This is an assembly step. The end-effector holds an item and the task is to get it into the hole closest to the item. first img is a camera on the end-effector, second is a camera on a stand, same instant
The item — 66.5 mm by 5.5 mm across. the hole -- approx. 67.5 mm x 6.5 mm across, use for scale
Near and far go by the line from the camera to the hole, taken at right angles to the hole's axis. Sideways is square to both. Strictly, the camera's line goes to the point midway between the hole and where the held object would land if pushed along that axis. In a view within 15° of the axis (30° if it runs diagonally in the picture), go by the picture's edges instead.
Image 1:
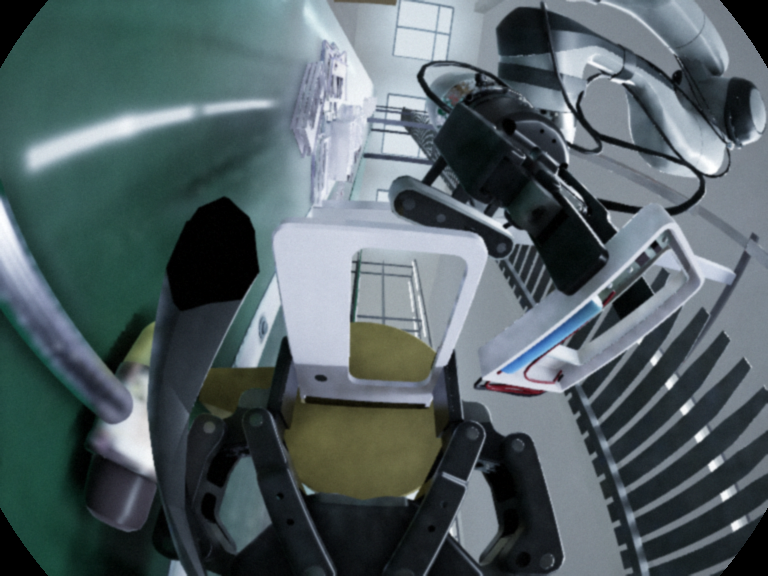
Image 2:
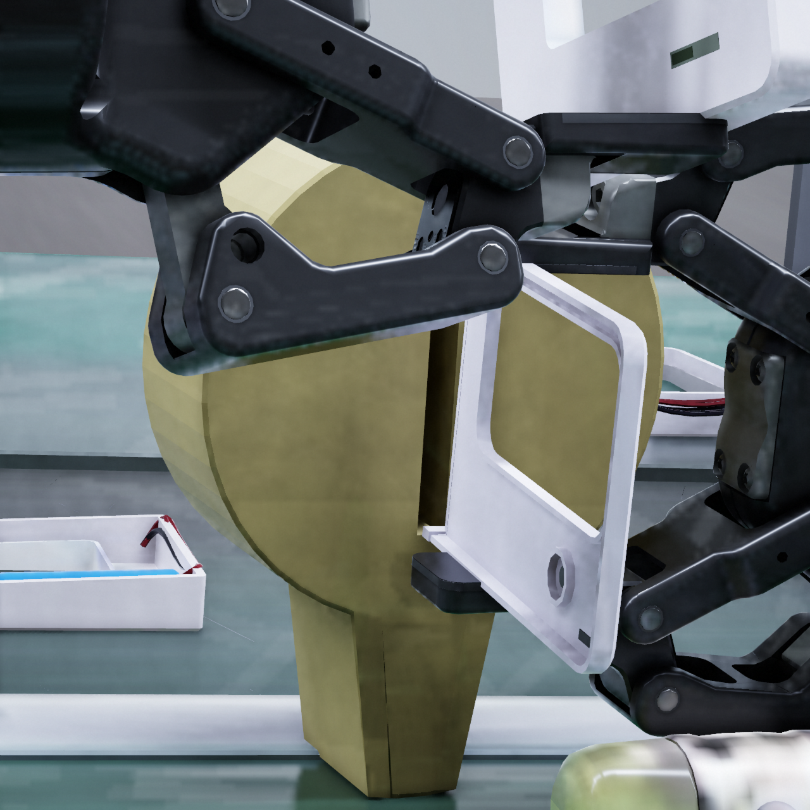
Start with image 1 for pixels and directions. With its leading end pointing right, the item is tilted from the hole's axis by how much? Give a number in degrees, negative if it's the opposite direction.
1
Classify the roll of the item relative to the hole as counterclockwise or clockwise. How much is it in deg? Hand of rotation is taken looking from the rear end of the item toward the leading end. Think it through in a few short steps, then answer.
Across its leading end, its midline runs from [301, 394] to [428, 402]
Matched to the hole, that would run from [301, 395] to [428, 401]
So it's rolled about 1° clockwise
So: clockwise, 1 degree
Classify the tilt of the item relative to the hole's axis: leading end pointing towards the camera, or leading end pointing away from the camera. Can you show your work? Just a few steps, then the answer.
Leading end at [365, 400]
50 mm back along its center line: [371, 337]
If it were straight, that would be at [372, 349]
The difference has a component of 11.9 px away from the camera
At about 2.17 px/mm, that's 11.9 / 2.17 = 5.5 mm
Its rear end leans asin(5.5 / 50) = 6° that way, so its leading end points towards the camera
So: towards
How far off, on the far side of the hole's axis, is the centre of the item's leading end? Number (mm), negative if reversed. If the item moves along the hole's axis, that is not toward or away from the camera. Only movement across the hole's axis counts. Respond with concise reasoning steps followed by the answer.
Image 1: leading end at [365, 400], hole at [365, 401]
Image 2: leading end at [448, 383], hole at [441, 379]
Let g be the gap along the axis, d the offset away from image 1's camera, and s the offset to the right in image 1
s ≈ -0.1 mm
In image 1 it looks 1.0 mm out along the axis: 0.38 g + 0.92 d = 1.0
In image 2 it looks 1.7 mm out along the axis: 0.47 g - 0.83 d - 0.3 s = 1.7
Solving: g = 3.2 mm, d = -0.2 mm
So: -0.2
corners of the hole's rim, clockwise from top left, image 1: [302, 391], [428, 397], [428, 408], [300, 402]
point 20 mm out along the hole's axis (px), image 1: [367, 386]
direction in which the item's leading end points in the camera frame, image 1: [-0.09, 0.77, 0.64]
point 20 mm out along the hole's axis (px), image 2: [481, 400]
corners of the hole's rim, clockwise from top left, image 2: [437, 221], [465, 221], [444, 533], [417, 535]
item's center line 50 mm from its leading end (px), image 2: [528, 442]
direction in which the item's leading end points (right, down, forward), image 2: [-0.30, -0.24, 0.92]
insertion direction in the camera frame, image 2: [-0.41, -0.22, 0.89]
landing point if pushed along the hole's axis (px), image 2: [442, 380]
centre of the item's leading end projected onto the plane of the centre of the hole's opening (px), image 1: [365, 402]
